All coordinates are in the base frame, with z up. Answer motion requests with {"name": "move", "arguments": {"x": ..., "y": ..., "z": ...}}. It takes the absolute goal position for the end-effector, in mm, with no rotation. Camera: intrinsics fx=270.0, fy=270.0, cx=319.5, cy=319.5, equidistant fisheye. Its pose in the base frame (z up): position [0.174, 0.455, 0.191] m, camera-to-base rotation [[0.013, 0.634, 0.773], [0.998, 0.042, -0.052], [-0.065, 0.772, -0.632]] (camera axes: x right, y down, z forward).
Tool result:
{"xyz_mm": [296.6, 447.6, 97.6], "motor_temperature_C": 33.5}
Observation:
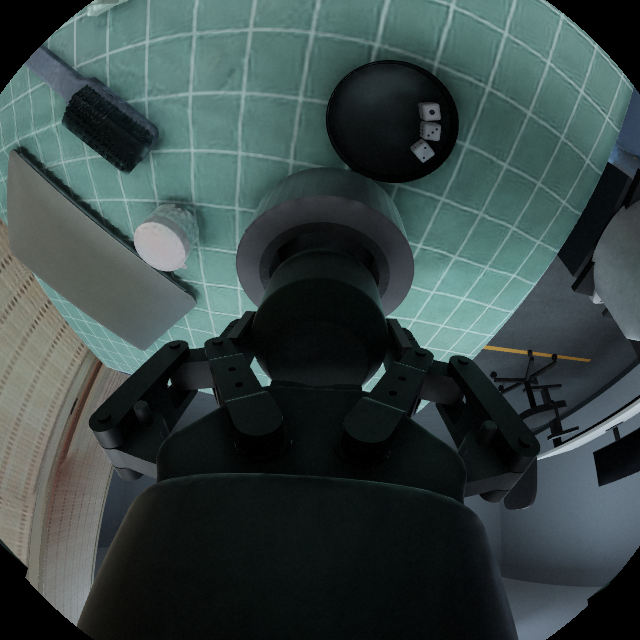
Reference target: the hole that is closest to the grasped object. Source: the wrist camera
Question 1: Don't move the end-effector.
{"name": "move", "arguments": {"x": 296.6, "y": 447.6, "z": 97.6}}
